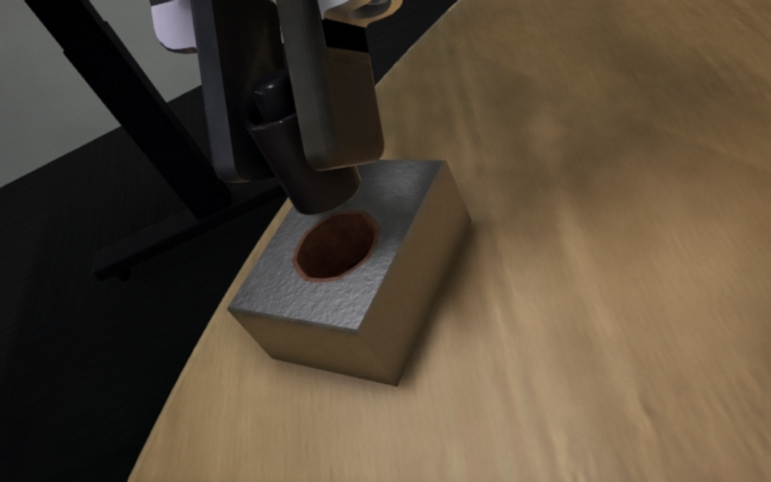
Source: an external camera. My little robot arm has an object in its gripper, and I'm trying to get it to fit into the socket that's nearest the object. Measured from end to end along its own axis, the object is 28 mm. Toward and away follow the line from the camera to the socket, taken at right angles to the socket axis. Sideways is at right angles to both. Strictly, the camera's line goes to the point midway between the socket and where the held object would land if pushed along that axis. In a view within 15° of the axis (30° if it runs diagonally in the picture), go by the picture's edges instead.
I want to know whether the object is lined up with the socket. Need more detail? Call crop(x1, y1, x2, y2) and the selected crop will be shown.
crop(150, 0, 520, 370)
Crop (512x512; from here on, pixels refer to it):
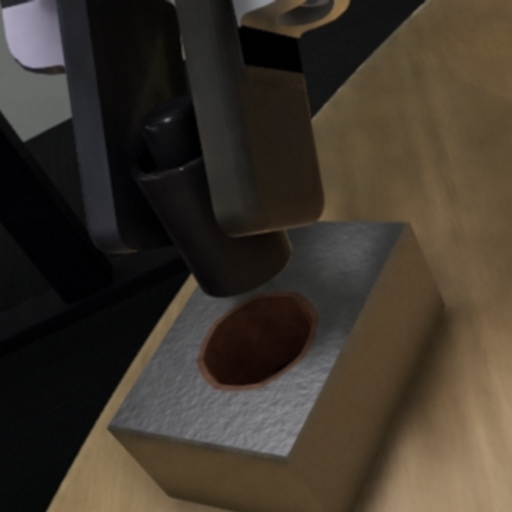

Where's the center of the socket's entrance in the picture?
[257, 339]

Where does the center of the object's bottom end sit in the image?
[247, 269]

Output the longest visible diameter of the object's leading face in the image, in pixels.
100 px

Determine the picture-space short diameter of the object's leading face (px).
44 px

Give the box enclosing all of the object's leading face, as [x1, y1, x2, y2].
[201, 240, 293, 299]

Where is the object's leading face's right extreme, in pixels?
[291, 246]

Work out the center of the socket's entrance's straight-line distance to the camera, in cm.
16.0 cm

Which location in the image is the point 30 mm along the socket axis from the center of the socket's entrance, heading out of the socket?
[173, 210]

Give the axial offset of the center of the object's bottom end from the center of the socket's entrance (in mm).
15.2 mm

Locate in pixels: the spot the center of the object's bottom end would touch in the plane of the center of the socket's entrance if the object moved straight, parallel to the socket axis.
[285, 331]

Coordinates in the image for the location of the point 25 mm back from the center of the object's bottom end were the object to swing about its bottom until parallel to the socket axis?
[171, 146]

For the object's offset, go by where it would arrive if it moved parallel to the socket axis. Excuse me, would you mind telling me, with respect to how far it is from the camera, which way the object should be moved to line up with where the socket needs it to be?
Farther from the camera

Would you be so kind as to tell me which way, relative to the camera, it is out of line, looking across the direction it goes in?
Toward the camera

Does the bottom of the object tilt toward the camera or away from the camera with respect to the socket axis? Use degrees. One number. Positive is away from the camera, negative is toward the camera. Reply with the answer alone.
-10

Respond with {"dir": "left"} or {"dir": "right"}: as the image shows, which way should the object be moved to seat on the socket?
{"dir": "left"}
